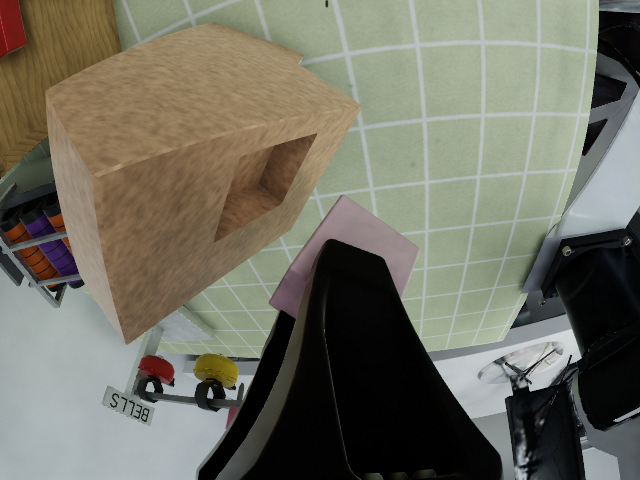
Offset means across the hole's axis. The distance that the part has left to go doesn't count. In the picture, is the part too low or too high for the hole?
It's too low in the picture.
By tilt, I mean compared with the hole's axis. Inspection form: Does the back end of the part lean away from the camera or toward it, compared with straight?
The back end leans 8° away from the camera.
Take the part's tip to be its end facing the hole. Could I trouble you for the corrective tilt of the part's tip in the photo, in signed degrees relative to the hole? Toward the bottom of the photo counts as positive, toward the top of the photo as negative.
-8°
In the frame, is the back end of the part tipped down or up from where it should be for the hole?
up
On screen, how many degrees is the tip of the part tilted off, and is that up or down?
8°, down
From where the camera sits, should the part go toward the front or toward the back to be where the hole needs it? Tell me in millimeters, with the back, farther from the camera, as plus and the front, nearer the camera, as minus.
-5.2 mm
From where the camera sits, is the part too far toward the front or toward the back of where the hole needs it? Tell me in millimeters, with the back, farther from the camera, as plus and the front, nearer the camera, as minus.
+5.2 mm
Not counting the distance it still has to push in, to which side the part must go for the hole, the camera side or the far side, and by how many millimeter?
To the camera side, 5.2 mm.
